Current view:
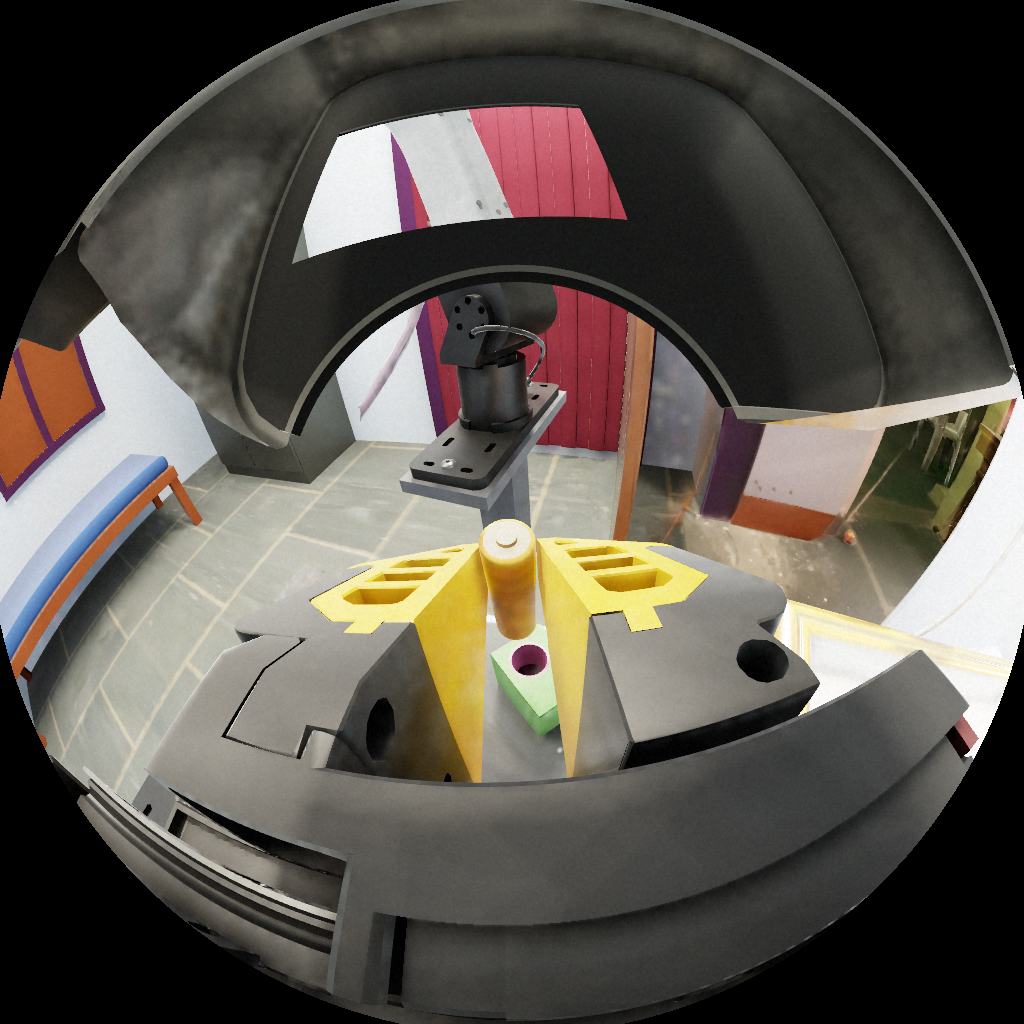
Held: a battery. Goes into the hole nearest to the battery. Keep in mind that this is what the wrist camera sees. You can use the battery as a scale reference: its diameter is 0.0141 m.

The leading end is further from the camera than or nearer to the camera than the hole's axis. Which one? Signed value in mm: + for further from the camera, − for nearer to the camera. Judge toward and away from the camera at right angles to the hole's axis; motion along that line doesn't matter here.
0.3

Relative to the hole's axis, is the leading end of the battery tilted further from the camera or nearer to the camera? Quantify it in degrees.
7 deg further

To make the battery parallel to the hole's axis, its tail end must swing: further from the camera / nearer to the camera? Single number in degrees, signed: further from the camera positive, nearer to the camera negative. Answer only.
7
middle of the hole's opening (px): [529, 659]
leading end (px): [516, 622]
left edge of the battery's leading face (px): [496, 624]
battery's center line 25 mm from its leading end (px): [512, 588]
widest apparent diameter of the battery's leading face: 40 px
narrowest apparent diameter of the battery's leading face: 35 px
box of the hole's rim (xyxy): [511, 644, 547, 675]
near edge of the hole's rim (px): [531, 675]
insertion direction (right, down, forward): [0.07, 0.76, 0.65]
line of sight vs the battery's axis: 25 deg
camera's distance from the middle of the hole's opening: 15.7 cm
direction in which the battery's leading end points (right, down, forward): [0.06, 0.67, 0.74]
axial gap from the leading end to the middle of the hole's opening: 30.5 mm
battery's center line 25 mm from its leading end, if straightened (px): [511, 579]
